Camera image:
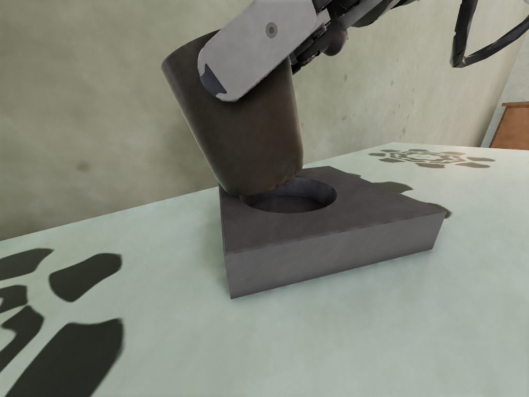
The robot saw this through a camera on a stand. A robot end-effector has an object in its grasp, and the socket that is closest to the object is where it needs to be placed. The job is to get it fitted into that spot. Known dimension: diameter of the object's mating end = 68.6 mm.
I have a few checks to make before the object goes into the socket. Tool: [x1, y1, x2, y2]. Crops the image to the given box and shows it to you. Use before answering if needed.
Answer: [150, 0, 390, 240]
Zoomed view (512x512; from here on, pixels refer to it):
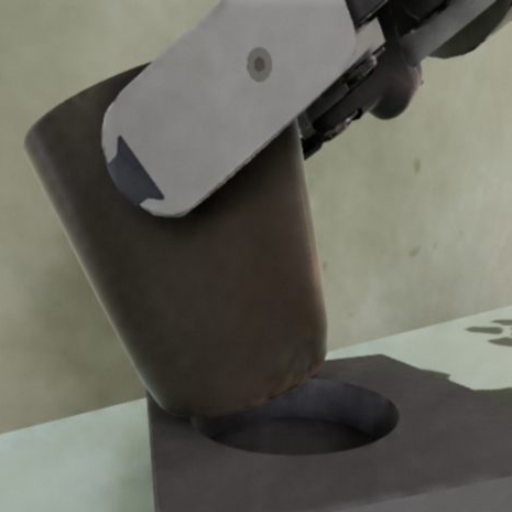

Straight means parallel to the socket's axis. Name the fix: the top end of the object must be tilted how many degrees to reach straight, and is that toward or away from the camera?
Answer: 7 degrees away from the camera

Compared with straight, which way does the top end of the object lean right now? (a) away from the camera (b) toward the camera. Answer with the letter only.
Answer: b

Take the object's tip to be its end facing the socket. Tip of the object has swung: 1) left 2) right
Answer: 2

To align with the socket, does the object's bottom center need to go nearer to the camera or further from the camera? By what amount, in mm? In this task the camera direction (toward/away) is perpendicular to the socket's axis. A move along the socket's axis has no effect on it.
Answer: 12.7 mm nearer

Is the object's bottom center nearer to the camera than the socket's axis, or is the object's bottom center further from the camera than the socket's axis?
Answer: Further

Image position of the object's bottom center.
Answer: (241,373)

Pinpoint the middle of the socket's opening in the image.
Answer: (291,407)

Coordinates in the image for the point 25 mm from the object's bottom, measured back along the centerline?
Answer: (219,307)

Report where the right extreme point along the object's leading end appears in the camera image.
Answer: (326,350)

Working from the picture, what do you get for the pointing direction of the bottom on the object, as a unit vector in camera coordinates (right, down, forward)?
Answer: [0.29, 0.83, 0.47]

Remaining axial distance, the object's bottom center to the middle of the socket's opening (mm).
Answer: 9.2 mm

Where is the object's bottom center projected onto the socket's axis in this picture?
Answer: (291,382)

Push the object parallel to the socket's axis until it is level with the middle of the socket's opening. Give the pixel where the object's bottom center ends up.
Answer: (242,396)
